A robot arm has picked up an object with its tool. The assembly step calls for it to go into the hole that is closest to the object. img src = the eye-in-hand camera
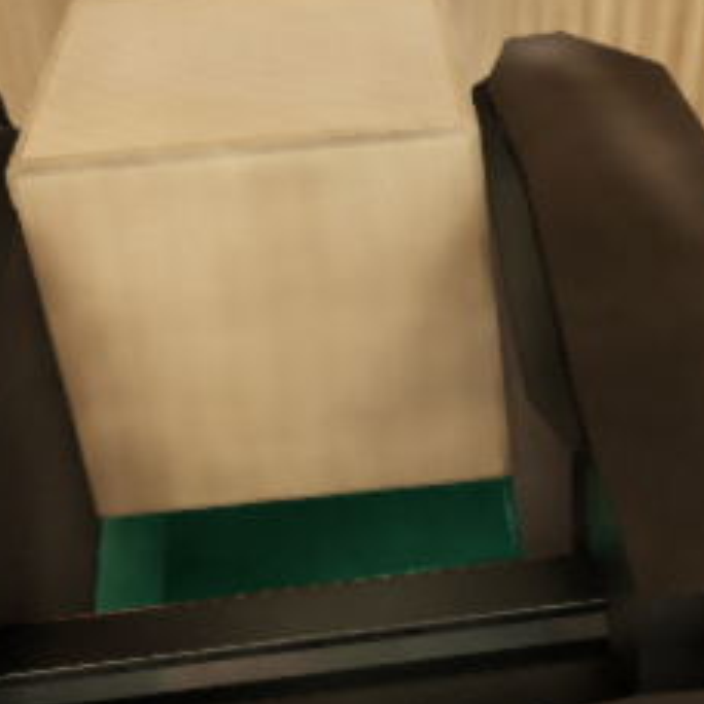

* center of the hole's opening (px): (294,436)
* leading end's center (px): (304,379)
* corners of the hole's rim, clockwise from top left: (120,345), (465,283), (516,551), (84,625)
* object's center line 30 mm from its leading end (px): (253,41)
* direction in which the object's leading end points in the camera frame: [0.11, 0.91, 0.41]
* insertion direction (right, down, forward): [0.18, 0.84, 0.51]
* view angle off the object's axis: 54 degrees
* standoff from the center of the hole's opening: 4.3 mm
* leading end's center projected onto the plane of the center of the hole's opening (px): (315,417)
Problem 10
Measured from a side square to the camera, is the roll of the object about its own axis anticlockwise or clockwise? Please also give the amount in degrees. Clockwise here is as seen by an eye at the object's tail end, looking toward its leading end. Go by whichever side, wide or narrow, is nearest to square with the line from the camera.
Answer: clockwise, 6 degrees
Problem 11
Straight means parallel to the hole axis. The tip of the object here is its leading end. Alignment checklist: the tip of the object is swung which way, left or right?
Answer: left
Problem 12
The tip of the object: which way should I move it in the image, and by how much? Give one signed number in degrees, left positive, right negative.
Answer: -6°
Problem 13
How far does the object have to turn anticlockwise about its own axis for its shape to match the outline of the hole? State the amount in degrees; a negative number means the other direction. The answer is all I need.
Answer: +1
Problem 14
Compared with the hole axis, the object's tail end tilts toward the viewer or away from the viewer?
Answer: away
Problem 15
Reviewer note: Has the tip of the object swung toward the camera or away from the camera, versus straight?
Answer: The tip has swung 6° toward the camera.
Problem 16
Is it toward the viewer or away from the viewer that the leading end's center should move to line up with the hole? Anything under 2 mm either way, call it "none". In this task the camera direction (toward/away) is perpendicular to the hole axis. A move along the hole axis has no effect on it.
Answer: none
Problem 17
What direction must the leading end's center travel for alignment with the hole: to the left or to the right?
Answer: left
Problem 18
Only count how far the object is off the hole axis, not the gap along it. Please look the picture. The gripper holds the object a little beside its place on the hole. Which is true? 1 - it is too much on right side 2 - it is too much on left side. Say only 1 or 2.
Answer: 1
